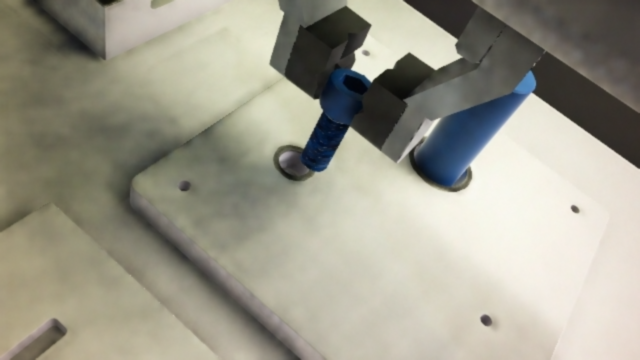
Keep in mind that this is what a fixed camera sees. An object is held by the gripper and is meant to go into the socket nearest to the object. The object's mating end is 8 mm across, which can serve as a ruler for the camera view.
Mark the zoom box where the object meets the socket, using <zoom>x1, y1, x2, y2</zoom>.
<zoom>210, 60, 390, 240</zoom>
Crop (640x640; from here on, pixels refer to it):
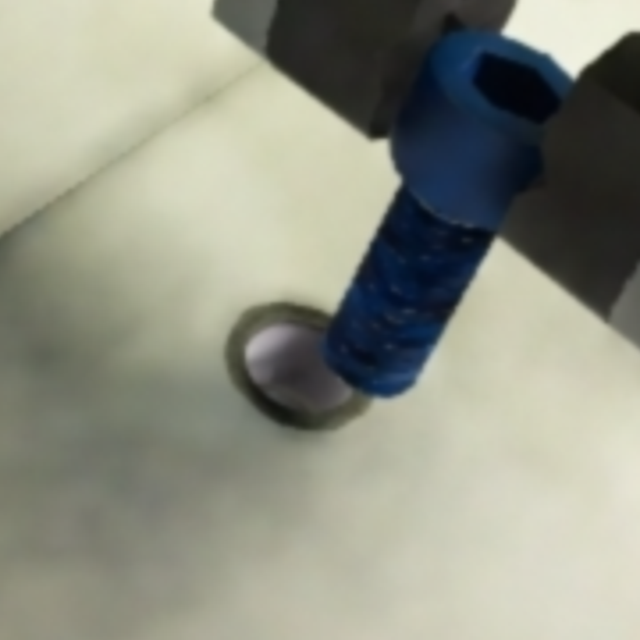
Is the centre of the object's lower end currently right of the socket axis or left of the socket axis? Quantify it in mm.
Right, 4.7 mm
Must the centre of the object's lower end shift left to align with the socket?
Yes
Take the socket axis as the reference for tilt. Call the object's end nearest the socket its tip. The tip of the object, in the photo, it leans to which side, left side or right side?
left
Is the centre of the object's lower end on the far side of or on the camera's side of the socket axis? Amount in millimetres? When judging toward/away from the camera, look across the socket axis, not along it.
Camera's side, 2.1 mm
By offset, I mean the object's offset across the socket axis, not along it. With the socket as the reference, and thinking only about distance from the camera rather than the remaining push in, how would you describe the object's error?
Closer to the camera than the target
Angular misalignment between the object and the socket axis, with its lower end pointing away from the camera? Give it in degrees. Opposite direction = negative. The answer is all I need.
-8
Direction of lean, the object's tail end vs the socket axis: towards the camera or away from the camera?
Away
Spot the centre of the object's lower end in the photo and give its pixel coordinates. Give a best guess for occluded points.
[367, 363]
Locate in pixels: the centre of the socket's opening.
[301, 364]
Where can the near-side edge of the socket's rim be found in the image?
[282, 405]
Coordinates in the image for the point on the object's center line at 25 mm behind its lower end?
[496, 118]
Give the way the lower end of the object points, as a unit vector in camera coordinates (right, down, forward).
[-0.37, 0.66, 0.66]
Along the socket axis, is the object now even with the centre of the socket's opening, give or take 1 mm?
No
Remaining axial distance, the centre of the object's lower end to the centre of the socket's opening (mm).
5.8 mm
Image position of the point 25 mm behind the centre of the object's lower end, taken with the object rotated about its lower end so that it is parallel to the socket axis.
[472, 142]
